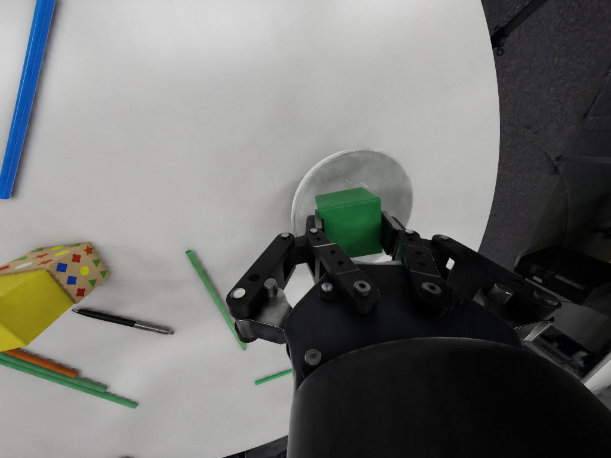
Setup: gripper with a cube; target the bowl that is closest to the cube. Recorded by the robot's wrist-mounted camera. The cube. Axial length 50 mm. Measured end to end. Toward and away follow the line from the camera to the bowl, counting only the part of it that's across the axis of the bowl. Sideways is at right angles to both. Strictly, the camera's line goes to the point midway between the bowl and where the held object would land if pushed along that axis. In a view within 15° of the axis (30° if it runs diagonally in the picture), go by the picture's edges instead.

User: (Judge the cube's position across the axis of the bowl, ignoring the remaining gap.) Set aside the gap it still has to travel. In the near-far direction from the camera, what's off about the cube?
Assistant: It's too near the camera.

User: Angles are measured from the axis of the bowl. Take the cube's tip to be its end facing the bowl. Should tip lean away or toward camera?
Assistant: toward

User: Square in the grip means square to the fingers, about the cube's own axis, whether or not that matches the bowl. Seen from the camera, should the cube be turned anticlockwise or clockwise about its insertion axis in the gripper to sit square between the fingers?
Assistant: Clockwise
